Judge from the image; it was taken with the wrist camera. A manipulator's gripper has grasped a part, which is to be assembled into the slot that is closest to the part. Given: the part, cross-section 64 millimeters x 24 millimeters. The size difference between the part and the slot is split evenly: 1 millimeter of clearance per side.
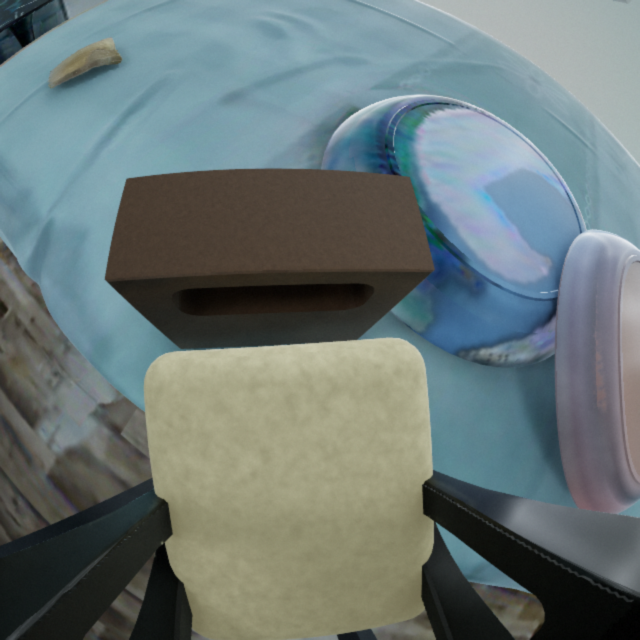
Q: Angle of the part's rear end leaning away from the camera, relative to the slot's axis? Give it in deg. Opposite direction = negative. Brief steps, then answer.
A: Leading end at x=282, y=347
50 mm back along its center line: x=301, y=547
If it were straight, that would be at x=301, y=556
The difference has a component of 8.3 px away from the camera
At about 1.58 px/mm, that's 8.3 / 1.58 = 5.3 mm
Its rear end leans asin(5.3 / 50) = 6° that way, so its leading end points towards the camera
Answer: 6
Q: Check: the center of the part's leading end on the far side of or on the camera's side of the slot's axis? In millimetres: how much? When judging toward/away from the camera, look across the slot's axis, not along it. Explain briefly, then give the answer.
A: Leading end at x=282, y=347, slot at x=273, y=300
Gap along the axis ≈ 21.5 mm
Pushed straight in, it lands at x=277, y=263
Its miss has a component of 36.3 px towards the camera
Scale that way ≈ 1.34 px/mm
Offset = 36.3 / 1.34 = 27.1 mm
Answer: Camera's side, 27.1 mm
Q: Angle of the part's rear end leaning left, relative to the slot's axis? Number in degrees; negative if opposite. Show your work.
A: Leading end at x=282, y=347
50 mm back along its center line: x=301, y=547
If it were straight, that would be at x=301, y=556
The difference has a component of 0.8 px right
At about 4.23 px/mm, that's 0.8 / 4.23 = 0.2 mm
Its rear end leans asin(0.2 / 50) = 0° that way
Answer: 0
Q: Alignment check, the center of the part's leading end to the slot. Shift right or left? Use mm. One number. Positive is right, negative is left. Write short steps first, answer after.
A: Leading end at x=282, y=347, slot at x=273, y=300
Gap along the axis ≈ 21.5 mm
Pushed straight in, it lands at x=277, y=263
Its miss has a component of 5.8 px right
Scale that way ≈ 3.44 px/mm
Offset = 5.8 / 3.44 = 1.7 mm
Answer: -1.7
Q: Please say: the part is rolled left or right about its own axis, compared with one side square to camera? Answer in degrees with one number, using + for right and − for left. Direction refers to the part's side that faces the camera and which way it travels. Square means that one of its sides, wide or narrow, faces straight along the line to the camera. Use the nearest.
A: 0
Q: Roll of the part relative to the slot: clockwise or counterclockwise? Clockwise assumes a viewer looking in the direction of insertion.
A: Counterclockwise
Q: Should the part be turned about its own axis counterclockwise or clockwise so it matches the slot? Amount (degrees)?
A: Clockwise, 3°
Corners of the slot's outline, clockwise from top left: x=164, y=290, x=382, y=283, x=359, y=309, x=184, y=316
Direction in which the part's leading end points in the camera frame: [-0.08, -0.98, 0.18]
